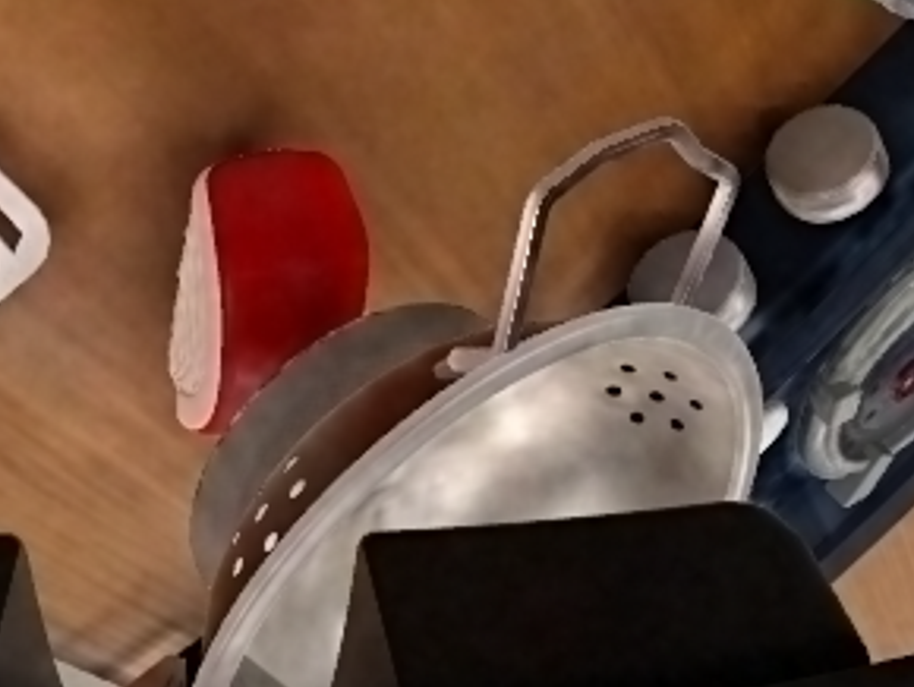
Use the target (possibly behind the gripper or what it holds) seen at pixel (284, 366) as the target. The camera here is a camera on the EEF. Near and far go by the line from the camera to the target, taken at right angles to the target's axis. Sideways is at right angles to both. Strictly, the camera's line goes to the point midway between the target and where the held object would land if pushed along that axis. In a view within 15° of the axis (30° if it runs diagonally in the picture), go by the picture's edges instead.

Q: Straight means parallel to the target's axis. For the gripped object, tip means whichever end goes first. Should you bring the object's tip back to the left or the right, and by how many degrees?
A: The right, 9°
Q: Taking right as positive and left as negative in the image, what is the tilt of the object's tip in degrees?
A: -9°
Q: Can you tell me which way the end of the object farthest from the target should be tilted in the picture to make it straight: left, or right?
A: Left
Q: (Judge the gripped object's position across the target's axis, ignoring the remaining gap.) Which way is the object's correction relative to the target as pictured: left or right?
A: Left
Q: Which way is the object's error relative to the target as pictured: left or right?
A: Right
